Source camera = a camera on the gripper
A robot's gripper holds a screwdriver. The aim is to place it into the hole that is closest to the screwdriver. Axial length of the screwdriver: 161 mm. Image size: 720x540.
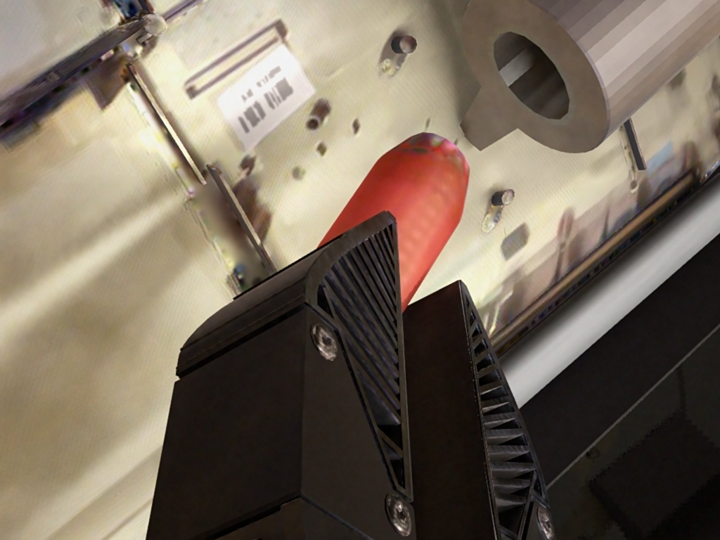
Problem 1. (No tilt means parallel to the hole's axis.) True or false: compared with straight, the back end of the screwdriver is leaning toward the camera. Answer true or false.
true

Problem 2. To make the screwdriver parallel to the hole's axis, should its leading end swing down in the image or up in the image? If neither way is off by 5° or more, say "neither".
Down

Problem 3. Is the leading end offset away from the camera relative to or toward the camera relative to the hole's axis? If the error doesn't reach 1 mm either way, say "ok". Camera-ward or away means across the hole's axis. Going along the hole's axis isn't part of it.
Toward

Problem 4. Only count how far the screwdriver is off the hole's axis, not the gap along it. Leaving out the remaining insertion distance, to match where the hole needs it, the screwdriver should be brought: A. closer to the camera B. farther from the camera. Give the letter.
B
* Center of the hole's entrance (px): [530, 77]
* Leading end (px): [444, 149]
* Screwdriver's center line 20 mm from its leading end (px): [399, 217]
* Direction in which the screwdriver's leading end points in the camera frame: [0.53, -0.80, 0.27]
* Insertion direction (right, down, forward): [0.73, -0.65, 0.21]
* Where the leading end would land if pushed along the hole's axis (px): [535, 71]
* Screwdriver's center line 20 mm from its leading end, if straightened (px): [381, 204]
